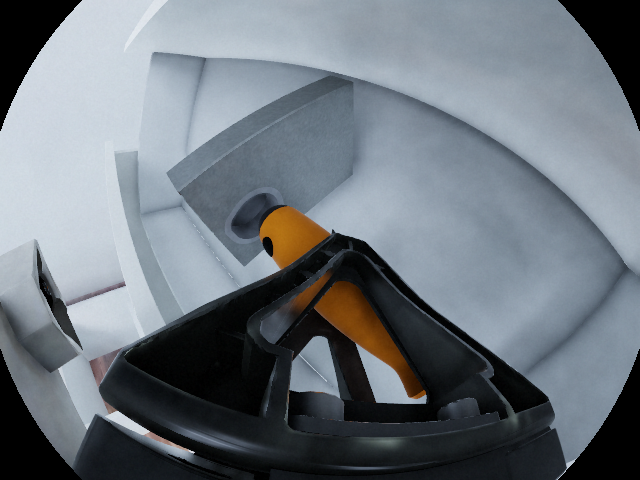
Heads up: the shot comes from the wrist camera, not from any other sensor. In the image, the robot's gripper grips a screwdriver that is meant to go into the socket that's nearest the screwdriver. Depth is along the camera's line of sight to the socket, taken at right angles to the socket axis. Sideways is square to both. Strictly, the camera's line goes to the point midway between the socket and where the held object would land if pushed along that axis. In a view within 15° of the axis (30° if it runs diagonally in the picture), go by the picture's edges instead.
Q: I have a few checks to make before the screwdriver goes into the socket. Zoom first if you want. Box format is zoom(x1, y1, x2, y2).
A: zoom(210, 110, 470, 370)
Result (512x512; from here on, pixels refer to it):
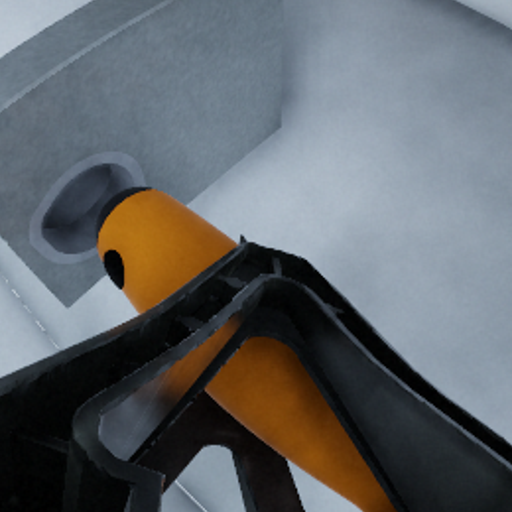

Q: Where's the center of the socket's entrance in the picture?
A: (92, 210)

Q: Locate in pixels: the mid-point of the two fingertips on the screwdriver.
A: (247, 324)

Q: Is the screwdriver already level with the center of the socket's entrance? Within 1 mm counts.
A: no

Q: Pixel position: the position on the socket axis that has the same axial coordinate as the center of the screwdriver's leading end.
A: (118, 236)

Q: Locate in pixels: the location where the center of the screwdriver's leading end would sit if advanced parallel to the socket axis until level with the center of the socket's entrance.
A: (97, 191)

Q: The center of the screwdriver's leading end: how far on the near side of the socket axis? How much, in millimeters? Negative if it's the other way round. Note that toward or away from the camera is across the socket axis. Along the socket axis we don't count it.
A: 4

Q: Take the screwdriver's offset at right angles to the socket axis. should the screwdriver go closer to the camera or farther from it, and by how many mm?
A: farther from the camera, 4 mm

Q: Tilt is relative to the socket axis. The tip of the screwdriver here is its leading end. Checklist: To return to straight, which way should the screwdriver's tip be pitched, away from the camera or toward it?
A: The tip should be pitched 7° toward the camera.

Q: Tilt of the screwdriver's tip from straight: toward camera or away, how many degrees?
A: Away, 7°
